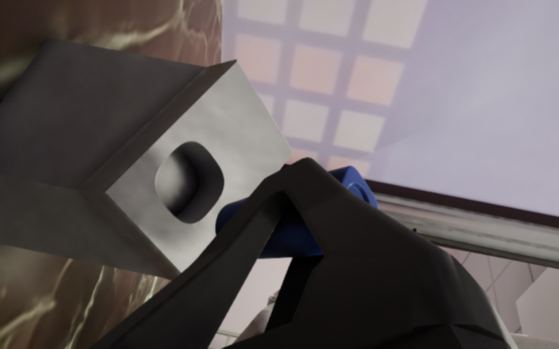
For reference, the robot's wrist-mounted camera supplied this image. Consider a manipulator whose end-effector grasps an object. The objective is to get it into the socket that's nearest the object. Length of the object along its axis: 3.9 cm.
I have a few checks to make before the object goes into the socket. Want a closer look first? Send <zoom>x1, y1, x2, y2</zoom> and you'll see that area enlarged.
<zoom>60, 69, 340, 349</zoom>
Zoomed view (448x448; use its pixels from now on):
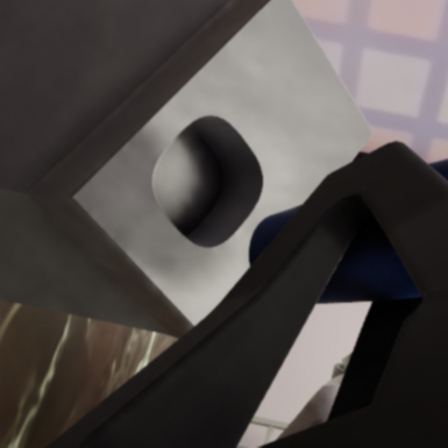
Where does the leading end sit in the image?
(281, 259)
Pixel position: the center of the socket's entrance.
(211, 181)
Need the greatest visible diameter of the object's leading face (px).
93
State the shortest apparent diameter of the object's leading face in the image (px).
65
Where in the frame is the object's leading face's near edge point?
(247, 257)
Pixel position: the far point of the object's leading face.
(313, 261)
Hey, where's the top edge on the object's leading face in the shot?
(278, 214)
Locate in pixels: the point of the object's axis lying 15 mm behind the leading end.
(347, 246)
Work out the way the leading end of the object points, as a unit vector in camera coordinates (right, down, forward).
[-0.76, 0.22, 0.61]
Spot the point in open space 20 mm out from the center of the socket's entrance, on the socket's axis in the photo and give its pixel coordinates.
(282, 184)
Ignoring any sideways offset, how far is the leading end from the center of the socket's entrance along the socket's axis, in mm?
14.0 mm
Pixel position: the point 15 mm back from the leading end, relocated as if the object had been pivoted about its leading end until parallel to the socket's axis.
(342, 268)
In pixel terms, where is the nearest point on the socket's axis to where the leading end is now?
(259, 183)
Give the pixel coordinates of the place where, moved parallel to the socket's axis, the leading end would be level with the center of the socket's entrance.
(233, 252)
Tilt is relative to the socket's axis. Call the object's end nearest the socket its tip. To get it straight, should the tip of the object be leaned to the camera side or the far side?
Lean it 4° to the far side.
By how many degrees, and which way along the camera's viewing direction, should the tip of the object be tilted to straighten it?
4° away from the camera
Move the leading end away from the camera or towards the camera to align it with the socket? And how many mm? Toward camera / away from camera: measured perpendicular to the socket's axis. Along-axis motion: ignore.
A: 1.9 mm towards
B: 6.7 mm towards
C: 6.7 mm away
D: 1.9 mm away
B
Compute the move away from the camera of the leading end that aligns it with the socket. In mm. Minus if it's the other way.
-6.7
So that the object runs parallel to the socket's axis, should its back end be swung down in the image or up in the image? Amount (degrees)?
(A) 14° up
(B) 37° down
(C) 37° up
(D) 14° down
D
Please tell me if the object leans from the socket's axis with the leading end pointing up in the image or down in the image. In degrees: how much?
14° down
